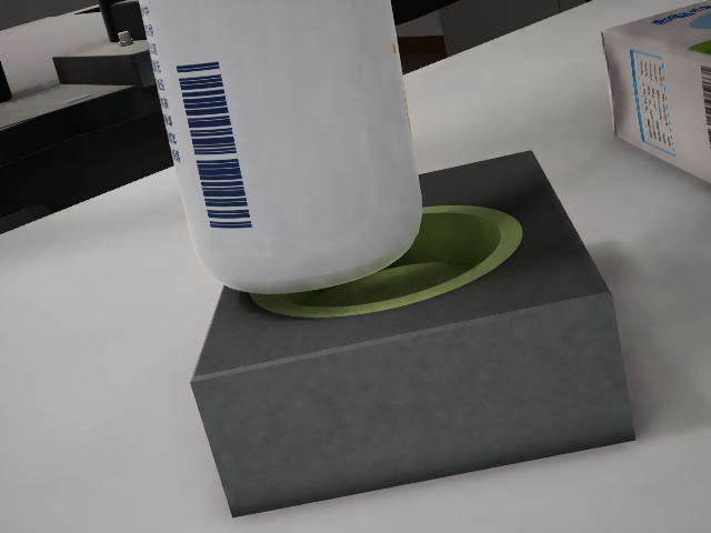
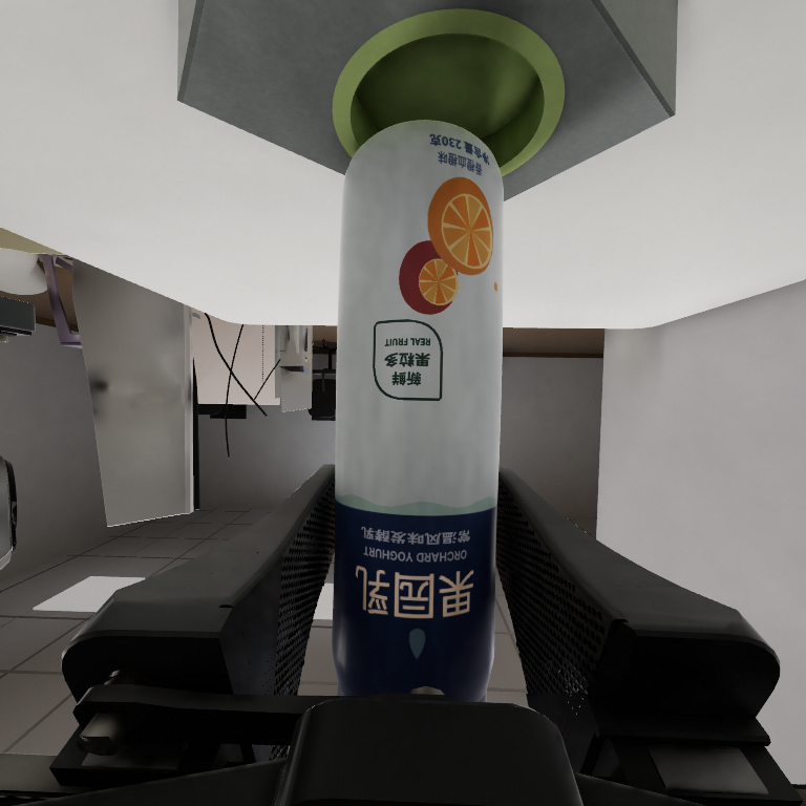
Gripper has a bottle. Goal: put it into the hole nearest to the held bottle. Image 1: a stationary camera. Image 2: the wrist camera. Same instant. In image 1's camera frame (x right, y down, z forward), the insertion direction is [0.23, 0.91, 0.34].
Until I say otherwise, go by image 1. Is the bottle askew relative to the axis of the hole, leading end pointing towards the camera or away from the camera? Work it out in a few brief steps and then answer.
If it were straight, the bottle would be seen about 71° from end-on
It's seen about 74° from end-on
Its rear end leans 74 - 71 = 3° away from the camera, so its leading end points towards the camera
Answer: towards
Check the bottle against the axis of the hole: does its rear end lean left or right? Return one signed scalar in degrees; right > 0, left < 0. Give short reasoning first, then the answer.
Leading end at [315, 262]
50 mm back along its center line: [271, 33]
If it were straight, that would be at [256, 37]
The difference has a component of 15.5 px right
At about 4.9 px/mm, that's 15.5 / 4.9 = 3.2 mm
Its rear end leans asin(3.2 / 50) = 4° that way, so its leading end points left
Answer: 4
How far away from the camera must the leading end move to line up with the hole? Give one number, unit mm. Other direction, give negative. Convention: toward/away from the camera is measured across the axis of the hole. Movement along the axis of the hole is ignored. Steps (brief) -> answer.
Image 1: leading end at [315, 262], hole at [384, 256]
Image 2: leading end at [422, 172], hole at [444, 127]
Let g be the gap along the axis, d the offset away from image 1's camera, and s the offset to the right in image 1
s ≈ -15.1 mm
In image 1 it looks 2.0 mm out along the axis: 0.94 g + 0.33 d + 0.01 s = 2.0
In image 2 it looks -6.7 mm across the axis (right is positive): -0.79 d + 0.62 s = -6.7
Solving: g = 3.5 mm, d = -3.4 mm
Answer: 3.4
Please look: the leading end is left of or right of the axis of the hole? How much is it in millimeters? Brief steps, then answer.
Leading end at [315, 262], hole at [384, 256]
Gap along the axis ≈ 3.5 mm
Pushed straight in, it lands at [318, 277]
Its miss has a component of 68.4 px left
Scale that way ≈ 4.53 px/mm
Offset = 68.4 / 4.53 = 15.1 mm
Answer: left, 15.1 mm
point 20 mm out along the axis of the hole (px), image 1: [364, 171]
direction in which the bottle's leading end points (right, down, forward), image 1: [0.17, 0.94, 0.29]
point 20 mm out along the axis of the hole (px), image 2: [443, 199]
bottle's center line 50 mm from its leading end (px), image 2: [419, 325]
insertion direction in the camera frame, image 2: [0.02, -1.00, -0.01]
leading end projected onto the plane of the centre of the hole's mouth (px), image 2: [422, 161]
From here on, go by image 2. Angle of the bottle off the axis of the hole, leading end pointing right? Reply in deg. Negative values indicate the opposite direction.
0
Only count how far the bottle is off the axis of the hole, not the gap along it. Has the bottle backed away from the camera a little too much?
Yes
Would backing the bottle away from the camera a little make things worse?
Yes
